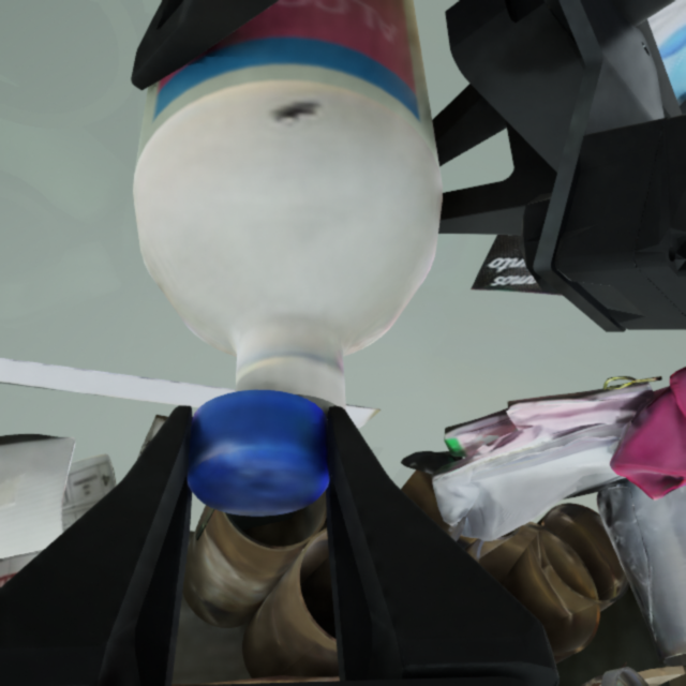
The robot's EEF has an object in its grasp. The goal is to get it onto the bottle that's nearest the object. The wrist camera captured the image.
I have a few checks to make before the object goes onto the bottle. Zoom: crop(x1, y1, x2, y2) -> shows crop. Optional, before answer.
crop(90, 310, 370, 590)
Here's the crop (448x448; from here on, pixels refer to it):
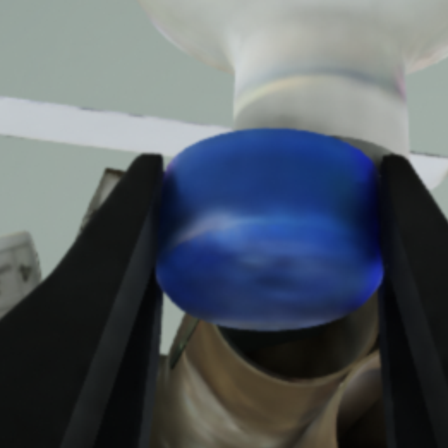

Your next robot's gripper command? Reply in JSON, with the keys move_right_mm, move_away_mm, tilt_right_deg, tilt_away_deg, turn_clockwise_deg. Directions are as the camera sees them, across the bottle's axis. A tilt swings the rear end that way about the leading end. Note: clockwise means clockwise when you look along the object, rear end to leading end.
{"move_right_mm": 6.4, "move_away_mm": 3.2, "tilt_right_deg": 0, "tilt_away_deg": 0, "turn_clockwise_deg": 0}

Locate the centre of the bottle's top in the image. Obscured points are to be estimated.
x=321, y=181

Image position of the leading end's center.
x=272, y=183

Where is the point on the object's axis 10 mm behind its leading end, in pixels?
x=271, y=253

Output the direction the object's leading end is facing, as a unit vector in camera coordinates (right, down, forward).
[-0.04, -0.82, 0.57]

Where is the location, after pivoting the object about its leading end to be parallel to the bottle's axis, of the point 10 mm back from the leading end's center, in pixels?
x=271, y=253

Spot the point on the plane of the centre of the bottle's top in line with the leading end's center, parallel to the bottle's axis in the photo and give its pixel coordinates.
x=272, y=170
